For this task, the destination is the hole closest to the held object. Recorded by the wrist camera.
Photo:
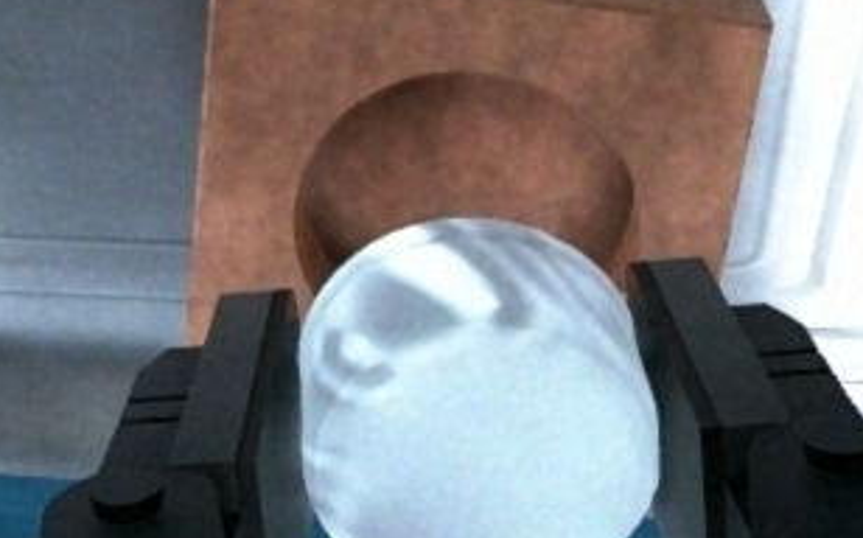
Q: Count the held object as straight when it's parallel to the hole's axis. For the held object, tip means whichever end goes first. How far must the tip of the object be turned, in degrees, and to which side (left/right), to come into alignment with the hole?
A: 4 degrees, right
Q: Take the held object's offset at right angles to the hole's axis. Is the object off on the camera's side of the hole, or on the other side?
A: the other side
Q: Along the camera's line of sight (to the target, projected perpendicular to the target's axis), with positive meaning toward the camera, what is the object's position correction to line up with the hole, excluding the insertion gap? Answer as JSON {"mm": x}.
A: {"mm": 3}
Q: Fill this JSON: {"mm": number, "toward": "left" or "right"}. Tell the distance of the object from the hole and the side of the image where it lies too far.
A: {"mm": 1, "toward": "right"}
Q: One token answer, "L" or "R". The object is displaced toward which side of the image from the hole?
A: R
